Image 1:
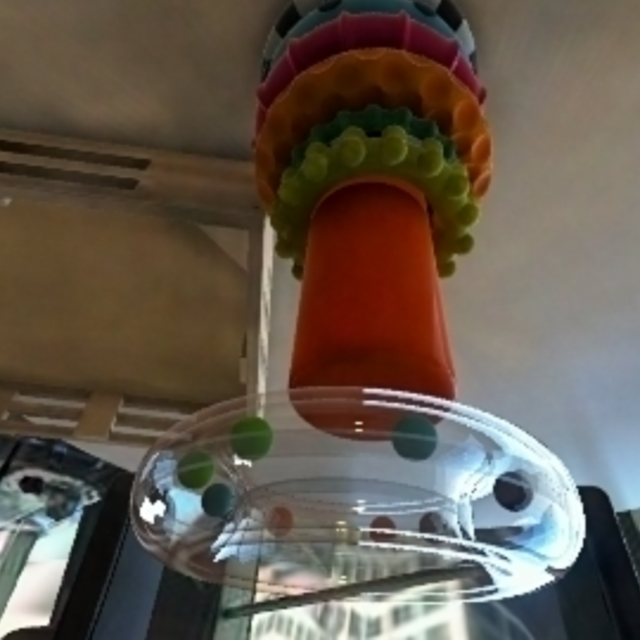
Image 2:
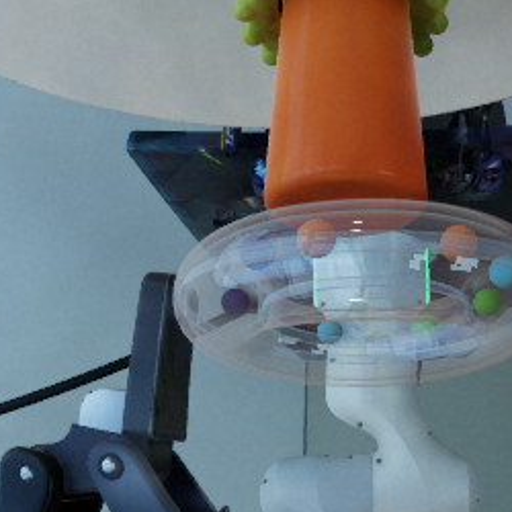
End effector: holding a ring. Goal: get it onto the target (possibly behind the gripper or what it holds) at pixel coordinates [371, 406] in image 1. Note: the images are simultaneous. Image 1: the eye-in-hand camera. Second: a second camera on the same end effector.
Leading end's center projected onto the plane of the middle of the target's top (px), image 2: [364, 214]
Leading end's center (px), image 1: [350, 463]
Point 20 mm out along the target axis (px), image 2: [344, 293]
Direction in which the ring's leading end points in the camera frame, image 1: [0.06, -0.78, 0.62]
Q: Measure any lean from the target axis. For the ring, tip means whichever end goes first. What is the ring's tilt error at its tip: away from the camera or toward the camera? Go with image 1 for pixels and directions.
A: The tip is off by 6° toward the camera.
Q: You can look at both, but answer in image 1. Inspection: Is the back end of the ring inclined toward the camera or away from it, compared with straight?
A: The back end is inclined 6° away from the camera.
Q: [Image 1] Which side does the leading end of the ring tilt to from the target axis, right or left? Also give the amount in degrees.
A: 0°
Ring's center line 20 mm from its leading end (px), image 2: [365, 353]
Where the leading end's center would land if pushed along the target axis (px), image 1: [351, 404]
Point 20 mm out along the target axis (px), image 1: [372, 491]
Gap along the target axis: 14.5 mm
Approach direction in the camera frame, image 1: [0.06, -0.71, 0.70]
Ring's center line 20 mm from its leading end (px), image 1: [348, 570]
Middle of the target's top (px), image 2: [345, 214]
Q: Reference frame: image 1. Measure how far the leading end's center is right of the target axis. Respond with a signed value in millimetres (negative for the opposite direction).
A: -4.6
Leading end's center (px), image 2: [364, 271]
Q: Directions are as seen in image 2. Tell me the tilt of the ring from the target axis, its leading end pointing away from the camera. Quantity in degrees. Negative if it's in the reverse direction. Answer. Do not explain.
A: 6
